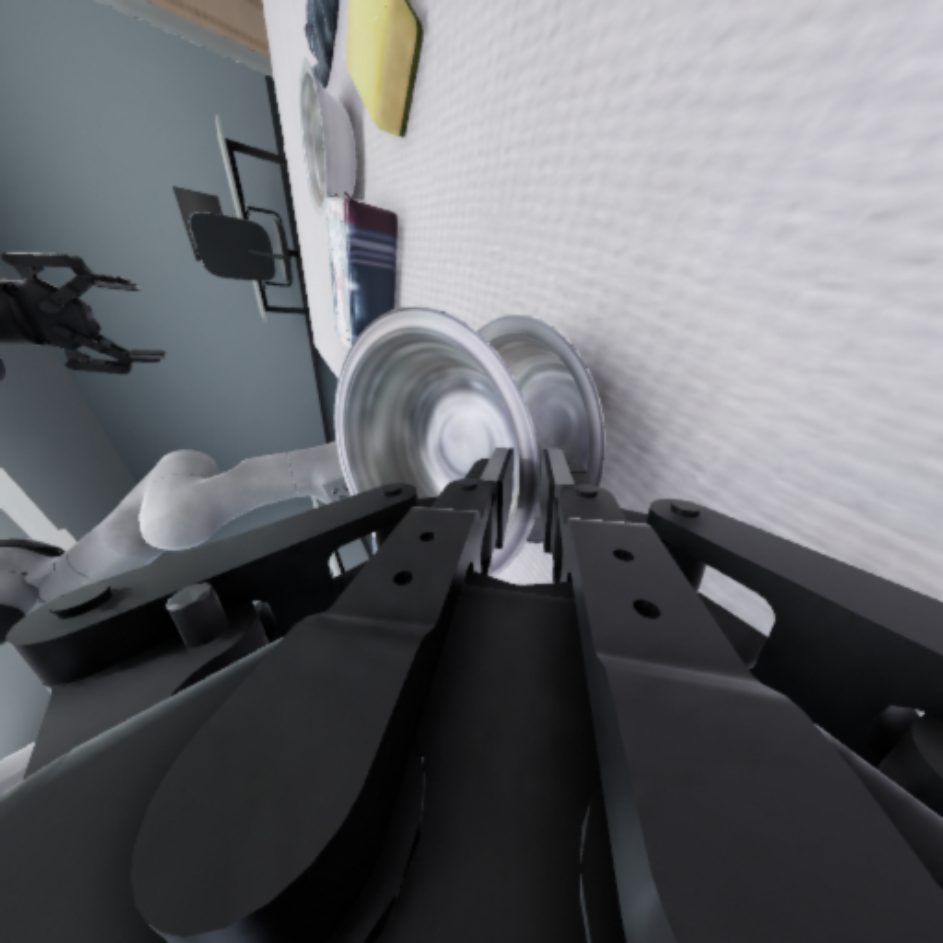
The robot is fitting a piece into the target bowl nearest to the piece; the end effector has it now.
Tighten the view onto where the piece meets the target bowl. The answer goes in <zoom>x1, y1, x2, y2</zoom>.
<zoom>280, 220, 700, 640</zoom>
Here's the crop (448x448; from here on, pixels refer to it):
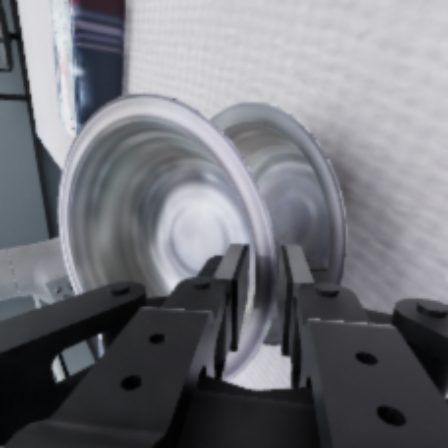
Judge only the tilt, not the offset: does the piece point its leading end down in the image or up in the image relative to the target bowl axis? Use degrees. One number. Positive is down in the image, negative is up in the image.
-3
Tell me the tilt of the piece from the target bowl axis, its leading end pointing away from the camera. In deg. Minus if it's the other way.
20
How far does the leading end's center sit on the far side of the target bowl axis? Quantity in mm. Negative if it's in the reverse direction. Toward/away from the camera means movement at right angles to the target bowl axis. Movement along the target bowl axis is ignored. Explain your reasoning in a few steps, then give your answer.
Leading end at (198, 241), target bowl at (238, 233)
Gap along the axis ≈ 19.9 mm
Pushed straight in, it lands at (225, 235)
Its miss has a component of 12.5 px away from the camera
Scale that way ≈ 1.05 px/mm
Offset = 12.5 / 1.05 = 11.9 mm
=> 11.9
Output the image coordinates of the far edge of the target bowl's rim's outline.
(187, 243)
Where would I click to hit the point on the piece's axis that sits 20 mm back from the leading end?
(175, 248)
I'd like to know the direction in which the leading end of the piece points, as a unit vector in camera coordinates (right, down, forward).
[0.59, -0.24, 0.77]
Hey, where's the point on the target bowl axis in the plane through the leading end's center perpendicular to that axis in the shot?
(209, 238)
